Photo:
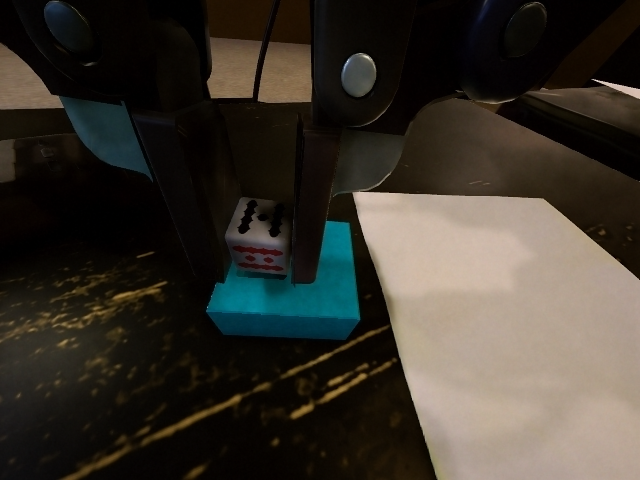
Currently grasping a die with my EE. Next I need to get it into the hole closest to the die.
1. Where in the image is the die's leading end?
(267, 252)
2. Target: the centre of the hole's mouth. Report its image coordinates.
(265, 257)
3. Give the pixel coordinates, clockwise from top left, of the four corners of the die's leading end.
(248, 231), (295, 236), (289, 277), (234, 271)
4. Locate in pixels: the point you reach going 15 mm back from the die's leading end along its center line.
(263, 219)
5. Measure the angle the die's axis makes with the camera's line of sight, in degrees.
36°
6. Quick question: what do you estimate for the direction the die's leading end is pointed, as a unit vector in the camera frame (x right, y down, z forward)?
[-0.13, 0.64, 0.76]
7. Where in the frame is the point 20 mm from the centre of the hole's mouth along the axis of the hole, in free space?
(260, 220)
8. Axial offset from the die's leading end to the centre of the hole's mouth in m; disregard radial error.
0.0121 m
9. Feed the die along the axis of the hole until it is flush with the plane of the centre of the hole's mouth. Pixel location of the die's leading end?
(269, 272)
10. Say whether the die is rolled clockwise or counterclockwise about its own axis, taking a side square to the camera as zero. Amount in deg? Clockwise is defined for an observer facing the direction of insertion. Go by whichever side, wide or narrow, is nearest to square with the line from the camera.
Clockwise, 16°
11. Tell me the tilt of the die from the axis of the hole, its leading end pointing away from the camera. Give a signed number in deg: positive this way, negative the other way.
0
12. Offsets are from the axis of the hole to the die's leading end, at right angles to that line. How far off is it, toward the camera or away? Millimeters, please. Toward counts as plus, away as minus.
+6.8 mm
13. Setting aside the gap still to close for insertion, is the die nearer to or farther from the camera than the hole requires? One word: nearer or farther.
nearer
